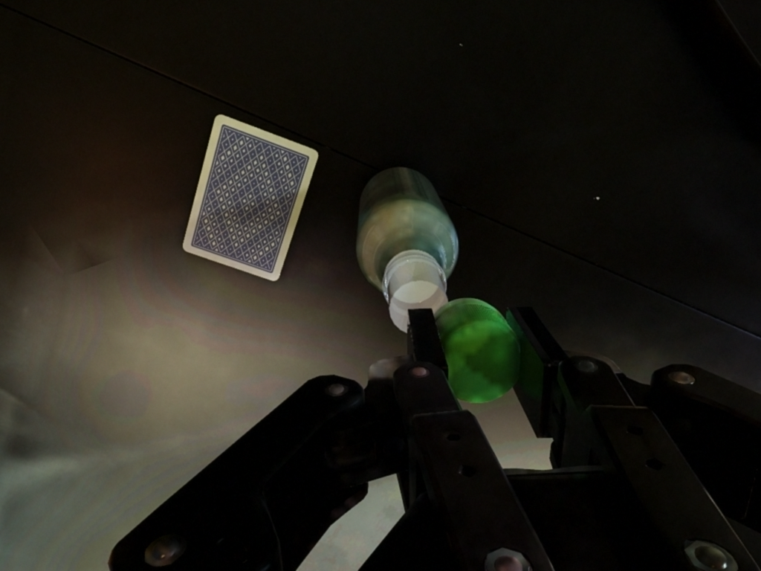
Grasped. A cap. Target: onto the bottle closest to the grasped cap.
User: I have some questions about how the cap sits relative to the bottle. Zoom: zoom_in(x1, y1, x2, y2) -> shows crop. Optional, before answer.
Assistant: zoom_in(340, 230, 570, 460)
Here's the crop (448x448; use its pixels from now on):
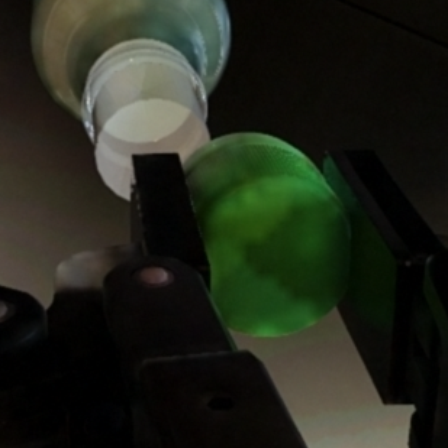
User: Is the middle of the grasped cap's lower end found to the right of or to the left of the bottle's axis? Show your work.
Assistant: Leading end at (243,206), bottle at (153,153)
Gap along the axis ≈ 21.0 mm
Pushed straight on, it lands at (225,154)
Its miss has a component of 69.8 px to the right
Scale that way ≈ 5.6 px/mm
Offset = 69.8 / 5.6 = 12.5 mm
So: right
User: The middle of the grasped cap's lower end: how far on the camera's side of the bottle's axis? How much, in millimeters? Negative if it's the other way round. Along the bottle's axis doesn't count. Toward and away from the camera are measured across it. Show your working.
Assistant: Leading end at (243,206), bottle at (153,153)
Gap along the axis ≈ 21.0 mm
Pushed straight on, it lands at (225,154)
Its miss has a component of 19.5 px further from the camera
Scale that way ≈ 5.08 px/mm
Offset = 19.5 / 5.08 = 3.8 mm
So: -3.8
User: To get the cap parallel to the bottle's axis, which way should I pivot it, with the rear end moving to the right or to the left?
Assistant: left
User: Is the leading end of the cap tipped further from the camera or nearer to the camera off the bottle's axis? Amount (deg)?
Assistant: further, 7°
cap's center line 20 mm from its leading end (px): (267,252)
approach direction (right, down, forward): [-0.01, -0.36, 0.93]
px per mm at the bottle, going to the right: 5.6
